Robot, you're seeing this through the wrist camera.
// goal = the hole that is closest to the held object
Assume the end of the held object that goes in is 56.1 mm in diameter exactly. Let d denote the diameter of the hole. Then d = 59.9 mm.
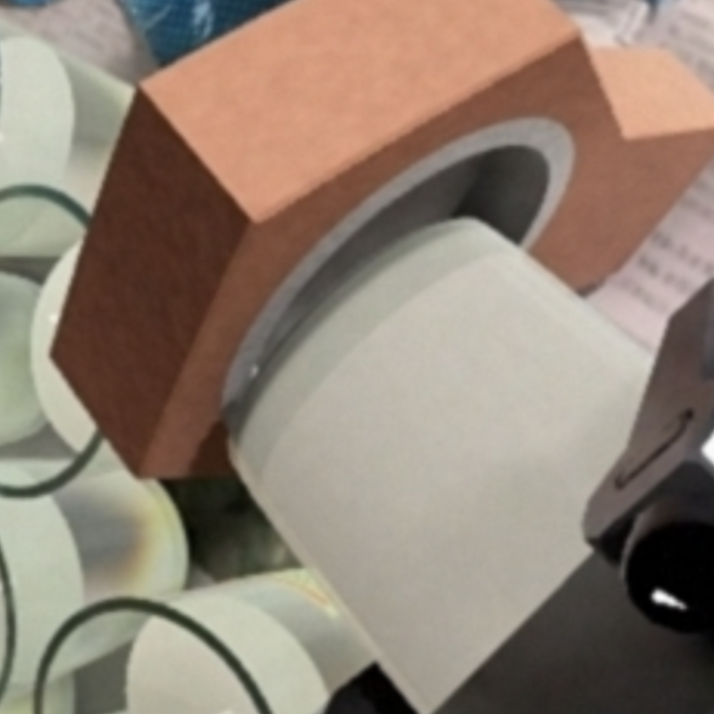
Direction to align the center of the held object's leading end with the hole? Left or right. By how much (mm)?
11.1 mm right

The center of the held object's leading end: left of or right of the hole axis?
Left

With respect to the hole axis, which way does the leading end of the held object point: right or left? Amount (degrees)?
2° left

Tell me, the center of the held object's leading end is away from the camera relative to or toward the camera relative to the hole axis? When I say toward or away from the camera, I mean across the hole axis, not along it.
Toward

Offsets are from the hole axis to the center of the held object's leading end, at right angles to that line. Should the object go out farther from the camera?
Yes

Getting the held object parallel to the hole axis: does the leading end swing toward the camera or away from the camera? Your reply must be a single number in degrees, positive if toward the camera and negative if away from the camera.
-1

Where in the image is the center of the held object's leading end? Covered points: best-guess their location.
(357, 342)

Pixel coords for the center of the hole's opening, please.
(406, 289)

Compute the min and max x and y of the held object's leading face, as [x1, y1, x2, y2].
[221, 212, 483, 462]

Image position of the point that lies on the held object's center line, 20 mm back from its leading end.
(445, 435)

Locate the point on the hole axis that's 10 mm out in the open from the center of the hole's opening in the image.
(447, 335)

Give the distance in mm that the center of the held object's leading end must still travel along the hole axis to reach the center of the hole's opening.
2.2 mm

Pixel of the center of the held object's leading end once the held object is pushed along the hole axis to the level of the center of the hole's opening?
(349, 332)
